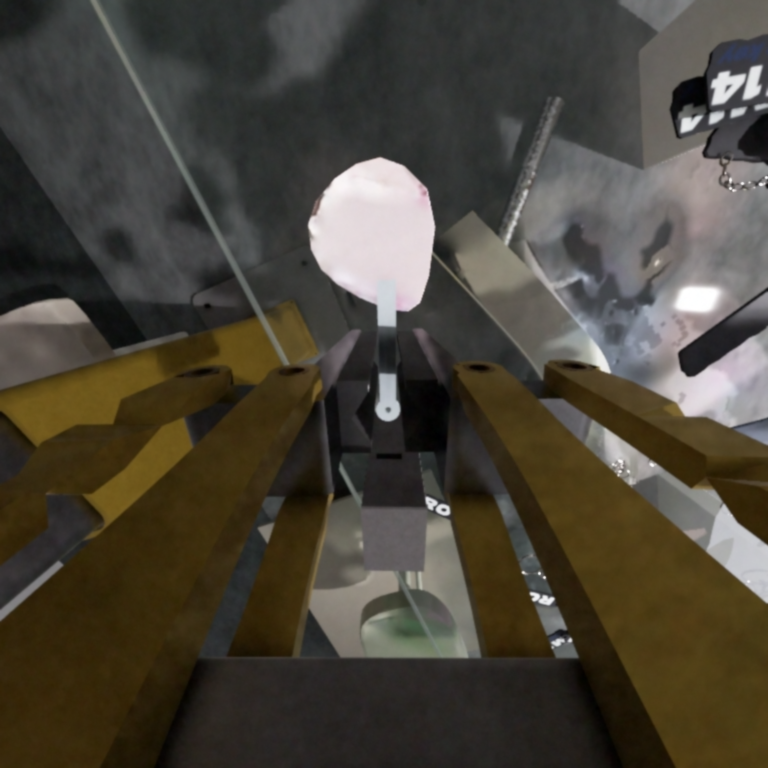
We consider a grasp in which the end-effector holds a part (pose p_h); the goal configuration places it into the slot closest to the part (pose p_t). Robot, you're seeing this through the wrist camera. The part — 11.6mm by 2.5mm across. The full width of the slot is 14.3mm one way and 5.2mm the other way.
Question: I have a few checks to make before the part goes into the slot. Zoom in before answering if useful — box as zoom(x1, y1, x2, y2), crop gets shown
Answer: zoom(310, 300, 510, 500)
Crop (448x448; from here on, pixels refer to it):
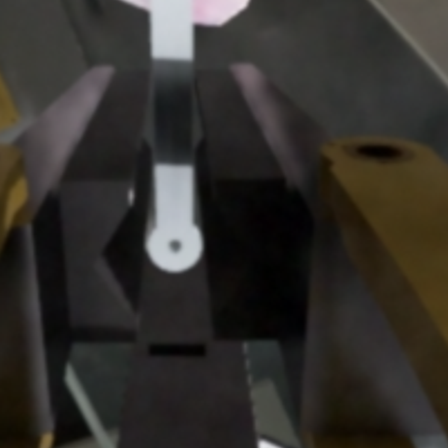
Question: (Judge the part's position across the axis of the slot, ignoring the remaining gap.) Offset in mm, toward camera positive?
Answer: 6.3 mm
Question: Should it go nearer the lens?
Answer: No
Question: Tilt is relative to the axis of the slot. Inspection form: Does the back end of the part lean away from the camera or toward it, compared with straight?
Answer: The back end leans 8° away from the camera.
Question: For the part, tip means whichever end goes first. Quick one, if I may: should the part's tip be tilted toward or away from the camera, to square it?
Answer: Away
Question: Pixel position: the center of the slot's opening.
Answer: [177, 349]
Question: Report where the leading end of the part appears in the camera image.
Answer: [175, 268]
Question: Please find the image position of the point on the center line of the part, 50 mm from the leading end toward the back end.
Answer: [172, 39]
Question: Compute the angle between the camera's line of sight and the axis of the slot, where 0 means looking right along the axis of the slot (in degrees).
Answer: 54°
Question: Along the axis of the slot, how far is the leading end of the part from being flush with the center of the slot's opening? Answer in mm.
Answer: 26.2 mm
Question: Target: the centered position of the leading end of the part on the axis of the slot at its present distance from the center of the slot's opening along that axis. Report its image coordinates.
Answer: [176, 255]
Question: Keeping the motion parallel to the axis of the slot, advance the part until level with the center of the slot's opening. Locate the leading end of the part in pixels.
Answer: [176, 365]
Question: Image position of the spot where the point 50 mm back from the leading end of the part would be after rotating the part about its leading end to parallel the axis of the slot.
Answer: [172, 41]
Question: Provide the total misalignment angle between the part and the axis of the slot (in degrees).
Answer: 8°
